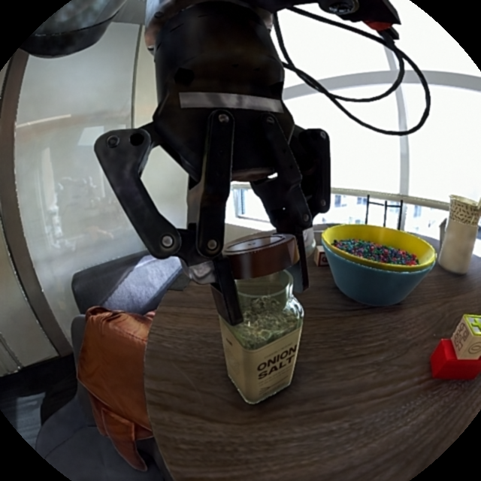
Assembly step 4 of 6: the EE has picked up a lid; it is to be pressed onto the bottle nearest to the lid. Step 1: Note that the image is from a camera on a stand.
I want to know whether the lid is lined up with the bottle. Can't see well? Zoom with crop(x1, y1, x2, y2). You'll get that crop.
crop(190, 200, 330, 340)
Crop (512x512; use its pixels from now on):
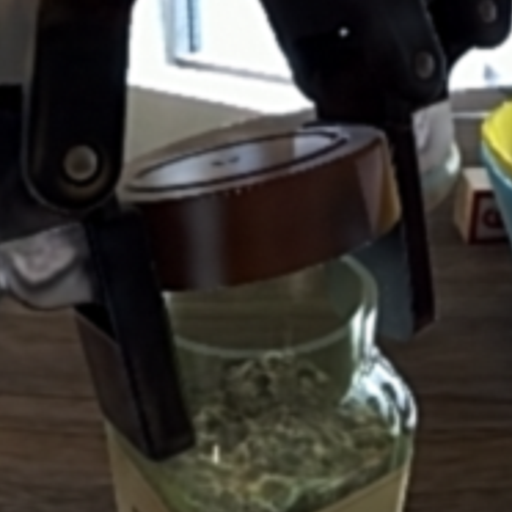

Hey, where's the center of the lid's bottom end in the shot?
(251, 236)

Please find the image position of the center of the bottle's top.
(253, 288)

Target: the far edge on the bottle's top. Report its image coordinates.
(253, 234)

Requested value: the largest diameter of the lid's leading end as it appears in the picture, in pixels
300 px

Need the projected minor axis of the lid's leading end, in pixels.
78 px

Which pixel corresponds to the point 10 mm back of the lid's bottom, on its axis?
(237, 173)

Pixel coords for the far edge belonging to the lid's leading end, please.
(255, 203)

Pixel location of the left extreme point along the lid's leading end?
(108, 264)

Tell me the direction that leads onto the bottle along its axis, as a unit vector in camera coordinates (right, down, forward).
[0.05, 0.95, 0.32]

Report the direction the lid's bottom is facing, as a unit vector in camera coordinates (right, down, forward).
[0.22, 0.97, 0.12]

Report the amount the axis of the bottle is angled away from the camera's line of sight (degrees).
61 degrees

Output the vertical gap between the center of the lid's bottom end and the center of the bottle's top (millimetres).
9 mm

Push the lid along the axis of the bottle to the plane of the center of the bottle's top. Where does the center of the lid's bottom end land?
(252, 286)

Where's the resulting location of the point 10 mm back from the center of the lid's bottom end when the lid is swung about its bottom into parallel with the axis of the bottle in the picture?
(250, 175)

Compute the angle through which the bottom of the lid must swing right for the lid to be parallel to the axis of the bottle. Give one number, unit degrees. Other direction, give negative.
-11

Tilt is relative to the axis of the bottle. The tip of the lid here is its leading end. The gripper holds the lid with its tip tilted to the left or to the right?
The tip is tilted to the right.

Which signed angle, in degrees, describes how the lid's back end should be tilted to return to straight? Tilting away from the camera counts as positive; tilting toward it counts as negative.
-10°

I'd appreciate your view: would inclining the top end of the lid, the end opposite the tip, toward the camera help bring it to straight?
Yes

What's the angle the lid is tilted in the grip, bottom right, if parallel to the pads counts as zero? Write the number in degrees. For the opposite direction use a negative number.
0

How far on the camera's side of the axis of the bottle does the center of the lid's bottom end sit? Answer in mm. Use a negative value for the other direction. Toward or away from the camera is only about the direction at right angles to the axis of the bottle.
-1
